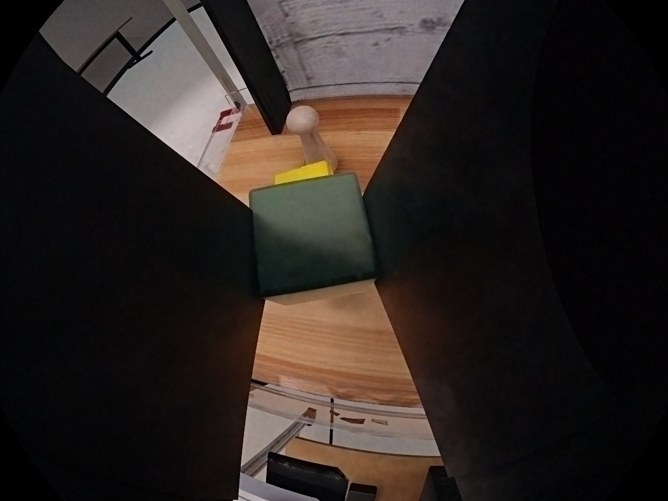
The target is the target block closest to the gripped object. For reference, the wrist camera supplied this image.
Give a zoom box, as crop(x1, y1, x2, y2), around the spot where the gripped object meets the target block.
crop(180, 80, 550, 450)
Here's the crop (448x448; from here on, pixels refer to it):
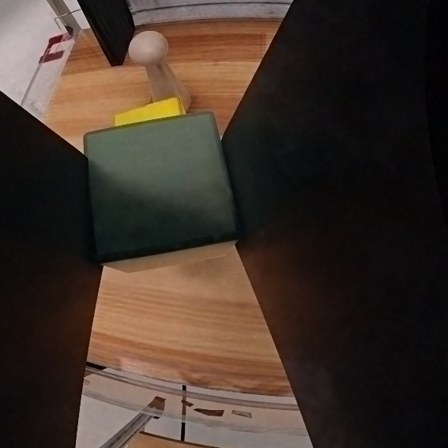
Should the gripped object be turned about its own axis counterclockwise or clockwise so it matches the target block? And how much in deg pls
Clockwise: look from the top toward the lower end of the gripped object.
0 deg
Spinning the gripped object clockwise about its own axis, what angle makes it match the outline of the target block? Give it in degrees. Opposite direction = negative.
0
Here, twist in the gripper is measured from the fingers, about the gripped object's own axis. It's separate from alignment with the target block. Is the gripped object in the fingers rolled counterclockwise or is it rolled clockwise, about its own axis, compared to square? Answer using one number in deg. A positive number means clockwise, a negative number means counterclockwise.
-2
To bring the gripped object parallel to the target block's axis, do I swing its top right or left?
left
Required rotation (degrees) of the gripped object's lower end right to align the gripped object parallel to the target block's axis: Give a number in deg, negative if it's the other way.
11
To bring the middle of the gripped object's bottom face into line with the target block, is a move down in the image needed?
no
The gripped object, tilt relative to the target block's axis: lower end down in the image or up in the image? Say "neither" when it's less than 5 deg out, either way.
neither
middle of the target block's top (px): (152, 168)
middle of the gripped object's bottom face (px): (167, 215)
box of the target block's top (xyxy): [112, 94, 207, 257]
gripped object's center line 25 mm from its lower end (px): (159, 187)
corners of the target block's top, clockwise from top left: (112, 114), (179, 94), (207, 240), (124, 257)
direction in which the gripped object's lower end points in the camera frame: [0.01, 0.27, 0.96]
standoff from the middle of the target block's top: 14.2 mm
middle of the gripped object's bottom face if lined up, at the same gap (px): (139, 150)
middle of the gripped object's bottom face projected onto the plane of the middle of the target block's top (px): (179, 226)
